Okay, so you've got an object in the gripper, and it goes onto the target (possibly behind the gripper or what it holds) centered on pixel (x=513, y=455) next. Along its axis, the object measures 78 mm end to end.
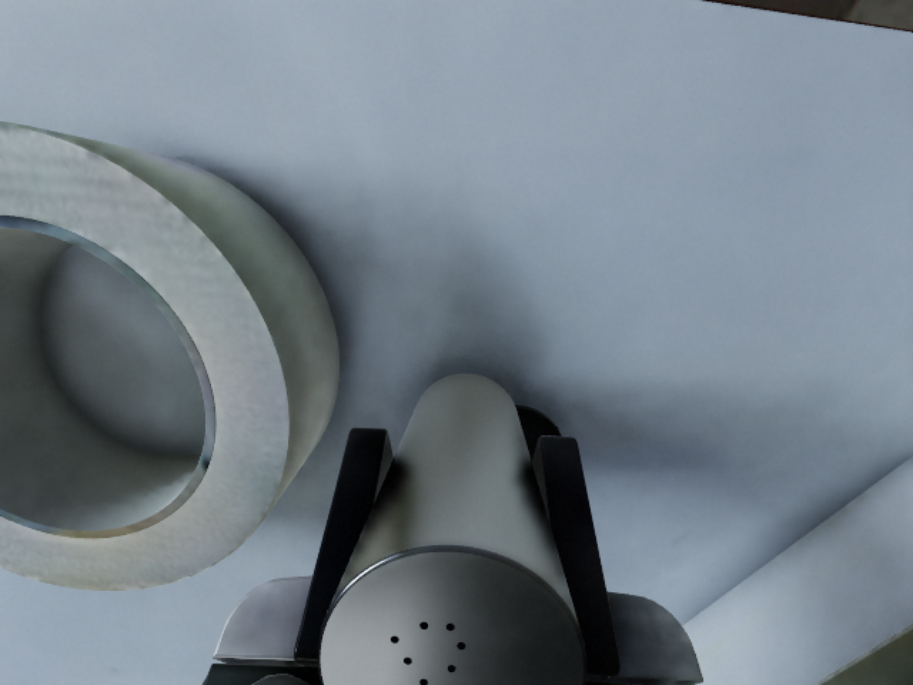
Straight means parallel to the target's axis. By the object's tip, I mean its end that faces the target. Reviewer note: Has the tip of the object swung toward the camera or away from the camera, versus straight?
The tip has swung 6° away from the camera.
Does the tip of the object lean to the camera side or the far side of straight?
It leans to the far side, by 6°.
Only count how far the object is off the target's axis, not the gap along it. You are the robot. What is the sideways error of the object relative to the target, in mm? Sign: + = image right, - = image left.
-14.3 mm
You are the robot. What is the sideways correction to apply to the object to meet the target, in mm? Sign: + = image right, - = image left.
+14.3 mm
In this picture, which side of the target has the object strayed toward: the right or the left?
It has strayed toward the left.
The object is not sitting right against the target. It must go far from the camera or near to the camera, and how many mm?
Far from the camera, by 14.7 mm.
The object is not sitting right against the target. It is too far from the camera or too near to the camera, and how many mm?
Too near to the camera, by 14.7 mm.
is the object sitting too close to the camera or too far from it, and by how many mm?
too close to the camera, 14.7 mm
